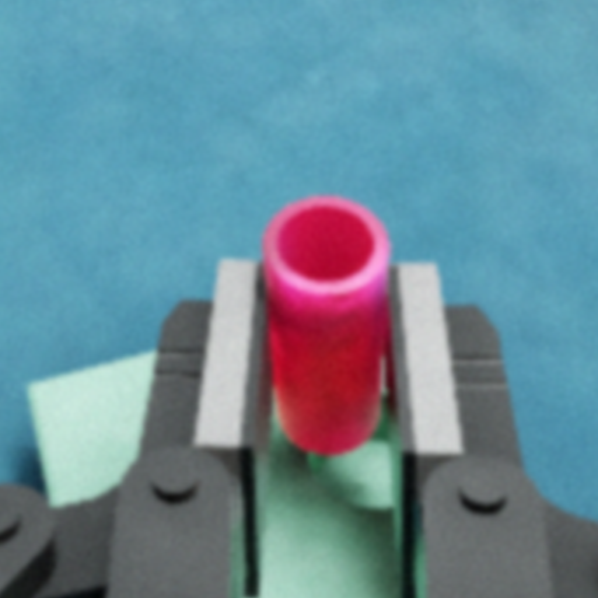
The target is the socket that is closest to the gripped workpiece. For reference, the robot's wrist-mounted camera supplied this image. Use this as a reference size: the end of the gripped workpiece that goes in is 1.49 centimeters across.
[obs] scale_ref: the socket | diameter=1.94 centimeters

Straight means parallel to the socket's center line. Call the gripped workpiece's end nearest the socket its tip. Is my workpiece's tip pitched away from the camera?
Yes.
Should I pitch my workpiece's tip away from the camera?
No.
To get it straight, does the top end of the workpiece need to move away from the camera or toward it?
Away
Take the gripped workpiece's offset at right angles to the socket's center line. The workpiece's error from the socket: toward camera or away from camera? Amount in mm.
Away from camera, 2.5 mm.
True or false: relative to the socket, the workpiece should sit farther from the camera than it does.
False
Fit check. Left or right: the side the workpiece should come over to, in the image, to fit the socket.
Right
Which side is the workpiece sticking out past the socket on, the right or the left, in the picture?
left
